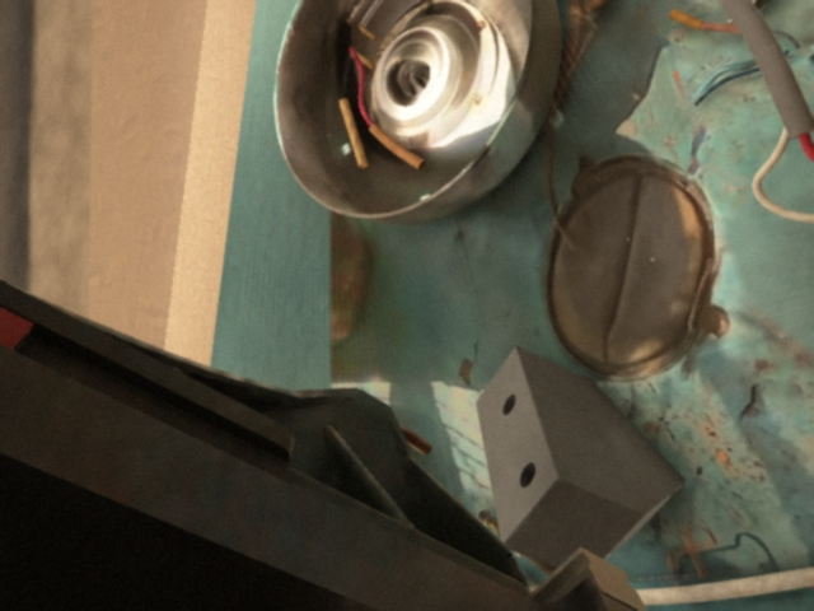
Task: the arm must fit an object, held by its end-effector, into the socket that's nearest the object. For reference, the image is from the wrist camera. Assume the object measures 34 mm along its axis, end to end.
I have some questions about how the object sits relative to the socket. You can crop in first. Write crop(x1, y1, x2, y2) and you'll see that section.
crop(390, 370, 610, 590)
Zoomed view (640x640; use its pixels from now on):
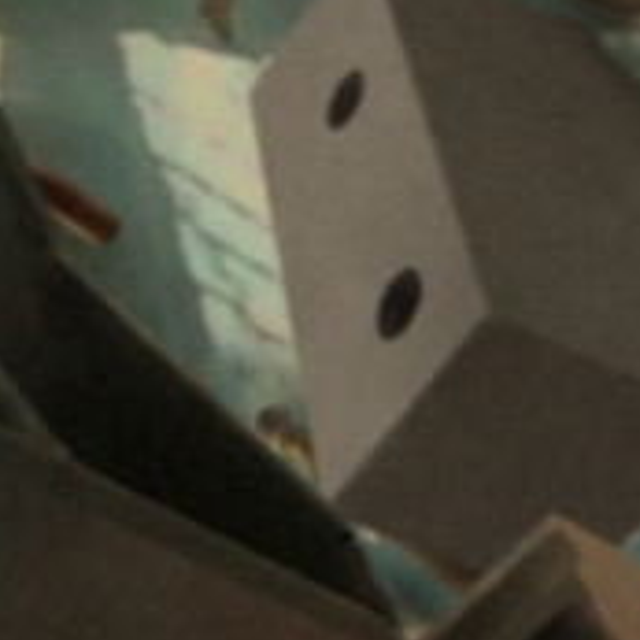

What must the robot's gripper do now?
Swing the object's rear end 6 deg toward the bottom of the picture and 14 deg away from the viewer, pivoting on its leading end. Shift the object 3.9 mm toward the top of the picture and 6.2 mm toward the viewer. Then guide it straight in.
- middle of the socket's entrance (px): (398, 304)
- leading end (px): (109, 230)
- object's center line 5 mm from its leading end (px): (70, 208)
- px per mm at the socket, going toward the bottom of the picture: 10.4
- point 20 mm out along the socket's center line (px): (221, 231)
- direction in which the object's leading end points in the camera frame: [0.75, 0.51, 0.42]
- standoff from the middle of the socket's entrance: 28.3 mm
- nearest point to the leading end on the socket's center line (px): (145, 199)
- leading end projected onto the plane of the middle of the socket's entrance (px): (356, 330)
